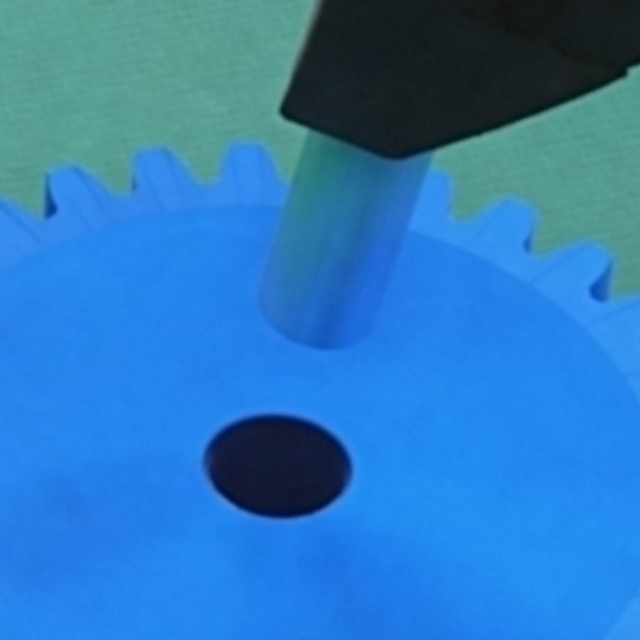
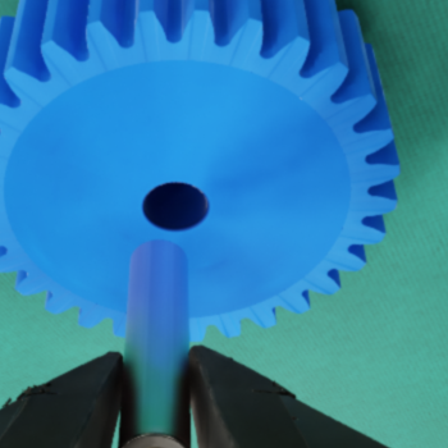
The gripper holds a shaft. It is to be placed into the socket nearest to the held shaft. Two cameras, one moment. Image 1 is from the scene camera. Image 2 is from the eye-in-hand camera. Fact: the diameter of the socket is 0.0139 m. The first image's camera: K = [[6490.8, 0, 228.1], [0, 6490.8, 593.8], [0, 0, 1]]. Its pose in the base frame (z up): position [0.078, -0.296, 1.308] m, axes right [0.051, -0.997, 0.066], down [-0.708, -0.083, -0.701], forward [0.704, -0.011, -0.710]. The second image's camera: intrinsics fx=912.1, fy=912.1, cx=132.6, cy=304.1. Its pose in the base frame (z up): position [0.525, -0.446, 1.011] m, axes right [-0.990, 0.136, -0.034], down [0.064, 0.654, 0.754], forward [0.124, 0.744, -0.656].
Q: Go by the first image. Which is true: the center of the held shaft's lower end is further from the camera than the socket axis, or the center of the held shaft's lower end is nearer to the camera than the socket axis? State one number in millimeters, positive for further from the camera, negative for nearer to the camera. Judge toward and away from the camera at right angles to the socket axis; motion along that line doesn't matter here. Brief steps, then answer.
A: The first image: leading end at (315, 307), socket at (277, 465)
The second image: leading end at (159, 262), socket at (175, 207)
Let g be the gap along the axis, d the offset away from the first image's camera, and s the offset to the right in the first image
s ≈ 2.1 mm
In the first image it looks 15.6 mm out along the axis: 0.72 g + 0.7 d = 15.6
In the second image it looks -3.4 mm across the axis (right is positive): -1.0 d - 0.08 s = -3.4
Solving: g = 18.5 mm, d = 3.2 mm
Final answer: 3.2
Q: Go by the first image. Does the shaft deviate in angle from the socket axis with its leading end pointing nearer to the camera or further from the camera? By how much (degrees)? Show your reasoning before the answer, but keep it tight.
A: If it were straight, the shaft would be seen about 47° from end-on
It's seen about 47° from end-on
Its rear end leans 47 - 47 = 0°
Final answer: 0°
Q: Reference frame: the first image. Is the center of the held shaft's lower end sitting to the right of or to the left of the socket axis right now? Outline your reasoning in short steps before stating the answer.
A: Leading end at (315, 307), socket at (277, 465)
Gap along the axis ≈ 18.6 mm
Pushed straight in, it lands at (301, 444)
Its miss has a component of 21.5 px to the right
Scale that way ≈ 10.08 px/mm
Offset = 21.5 / 10.08 = 2.1 mm
Final answer: right
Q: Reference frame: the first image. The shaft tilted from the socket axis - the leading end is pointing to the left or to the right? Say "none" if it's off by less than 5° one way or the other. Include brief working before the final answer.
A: Leading end at (315, 307)
10 mm back along its center line: (339, 235)
If it were straight, that would be at (323, 231)
The difference has a component of 16.4 px to the right
At about 10.4 px/mm, that's 16.4 / 10.4 = 1.6 mm
Its rear end leans asin(1.6 / 10) = 9° that way, so its leading end points to the left
Final answer: left
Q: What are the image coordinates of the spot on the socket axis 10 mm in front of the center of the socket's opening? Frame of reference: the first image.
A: (285, 392)
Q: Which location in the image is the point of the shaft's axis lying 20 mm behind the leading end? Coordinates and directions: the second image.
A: (157, 325)
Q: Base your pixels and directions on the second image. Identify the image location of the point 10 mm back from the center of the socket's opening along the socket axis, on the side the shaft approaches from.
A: (175, 239)
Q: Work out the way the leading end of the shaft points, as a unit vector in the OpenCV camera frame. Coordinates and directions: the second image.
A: [0.04, -0.64, 0.77]
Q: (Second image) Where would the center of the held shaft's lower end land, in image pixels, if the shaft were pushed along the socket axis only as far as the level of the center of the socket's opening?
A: (160, 201)
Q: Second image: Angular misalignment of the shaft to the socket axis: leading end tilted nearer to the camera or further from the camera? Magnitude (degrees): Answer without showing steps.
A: further, 9°
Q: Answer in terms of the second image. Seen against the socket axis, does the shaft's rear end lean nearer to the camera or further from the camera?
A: nearer
